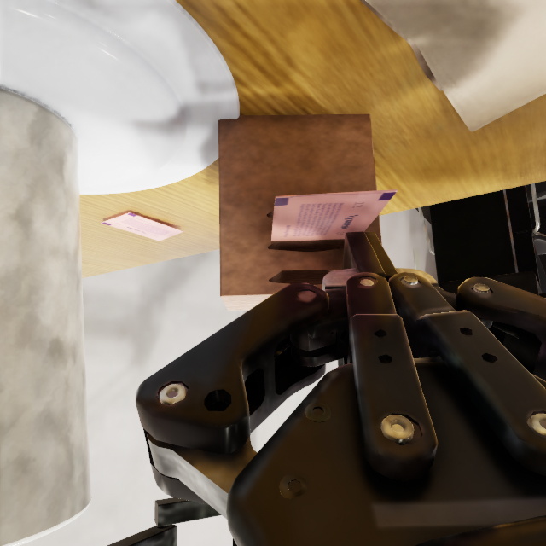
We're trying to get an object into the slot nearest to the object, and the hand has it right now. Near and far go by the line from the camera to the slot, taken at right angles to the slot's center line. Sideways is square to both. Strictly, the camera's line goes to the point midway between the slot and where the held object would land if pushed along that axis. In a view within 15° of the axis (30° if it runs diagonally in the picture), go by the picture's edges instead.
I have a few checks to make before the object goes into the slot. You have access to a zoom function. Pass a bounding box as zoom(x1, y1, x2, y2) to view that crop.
zoom(260, 120, 420, 280)
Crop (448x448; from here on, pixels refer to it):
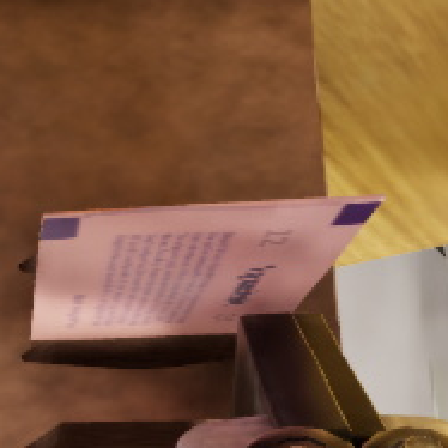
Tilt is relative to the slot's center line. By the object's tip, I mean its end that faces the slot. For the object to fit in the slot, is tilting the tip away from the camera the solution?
No
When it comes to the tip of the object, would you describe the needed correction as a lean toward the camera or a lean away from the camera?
Toward
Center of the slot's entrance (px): (150, 349)
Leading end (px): (154, 335)
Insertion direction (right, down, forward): [-0.03, 0.20, 0.98]
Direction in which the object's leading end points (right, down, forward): [0.00, 0.13, 0.99]
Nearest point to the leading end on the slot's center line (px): (156, 335)
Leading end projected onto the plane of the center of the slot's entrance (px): (148, 349)
